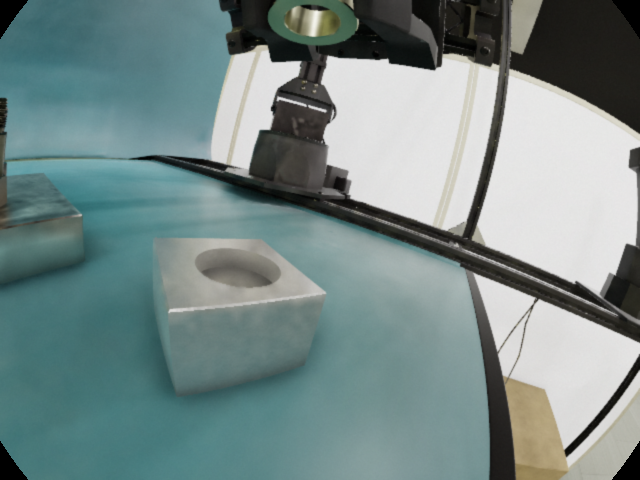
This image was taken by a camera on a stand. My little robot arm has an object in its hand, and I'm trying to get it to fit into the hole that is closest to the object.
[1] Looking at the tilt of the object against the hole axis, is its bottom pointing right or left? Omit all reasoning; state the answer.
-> Right
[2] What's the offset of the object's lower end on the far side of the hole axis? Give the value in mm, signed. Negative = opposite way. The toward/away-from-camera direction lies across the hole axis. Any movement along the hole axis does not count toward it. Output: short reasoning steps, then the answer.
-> Bottom at (312, 22), hole at (238, 265)
Gap along the axis ≈ 74.3 mm
Pushed straight in, it lands at (250, 276)
Its miss has a component of 8.8 px closer to the camera
Scale that way ≈ 1.43 px/mm
Offset = 8.8 / 1.43 = 6.2 mm
=> -6.2
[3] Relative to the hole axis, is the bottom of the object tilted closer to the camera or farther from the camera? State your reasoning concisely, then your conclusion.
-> If it were straight, the object would be seen about 120° from end-on
It's seen about 129° from end-on
Its upper end leans 129 - 120 = 9° farther from the camera, so its bottom points closer to the camera
=> Closer
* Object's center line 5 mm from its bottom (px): (314, 10)
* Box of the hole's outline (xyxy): [194, 248, 281, 287]
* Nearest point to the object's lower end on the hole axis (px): (295, 28)
